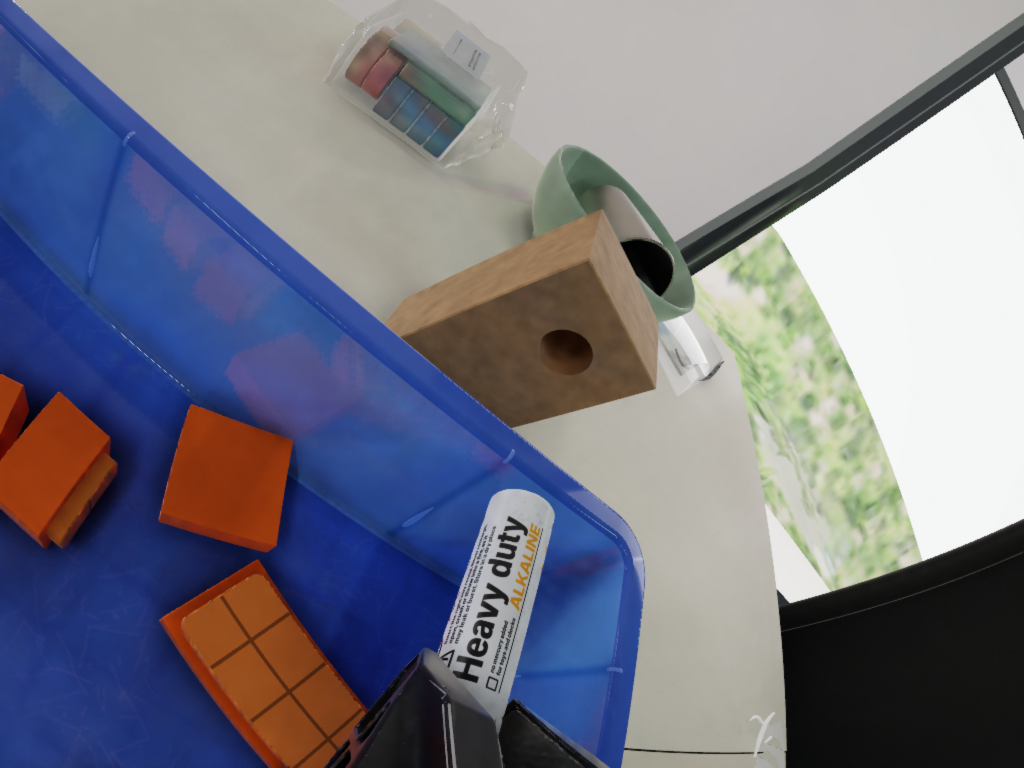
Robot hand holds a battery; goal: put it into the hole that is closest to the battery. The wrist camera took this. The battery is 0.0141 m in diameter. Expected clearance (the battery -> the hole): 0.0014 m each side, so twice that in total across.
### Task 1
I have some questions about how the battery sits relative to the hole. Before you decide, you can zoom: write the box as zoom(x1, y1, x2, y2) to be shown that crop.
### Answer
zoom(280, 148, 900, 768)
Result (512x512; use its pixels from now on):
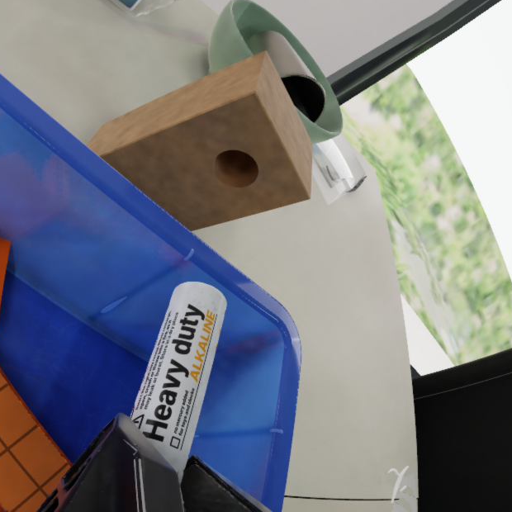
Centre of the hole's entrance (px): x=235, y=169
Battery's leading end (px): x=200, y=297
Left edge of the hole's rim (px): x=213, y=163
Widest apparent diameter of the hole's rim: 46 px
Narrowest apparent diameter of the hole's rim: 37 px
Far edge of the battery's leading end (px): x=196, y=311
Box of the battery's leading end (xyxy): [173, 279, 227, 313]
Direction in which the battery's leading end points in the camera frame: [0.24, -0.63, 0.74]
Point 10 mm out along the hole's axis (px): x=230, y=186
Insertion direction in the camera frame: [0.24, -0.63, 0.74]
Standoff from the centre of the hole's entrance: 62 mm
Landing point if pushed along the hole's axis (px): x=239, y=159
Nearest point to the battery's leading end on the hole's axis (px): x=195, y=306

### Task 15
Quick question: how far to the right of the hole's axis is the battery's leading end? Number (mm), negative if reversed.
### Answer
0

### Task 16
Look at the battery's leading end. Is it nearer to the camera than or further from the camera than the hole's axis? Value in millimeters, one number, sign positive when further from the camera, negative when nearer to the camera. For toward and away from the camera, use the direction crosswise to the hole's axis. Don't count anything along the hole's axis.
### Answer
-5
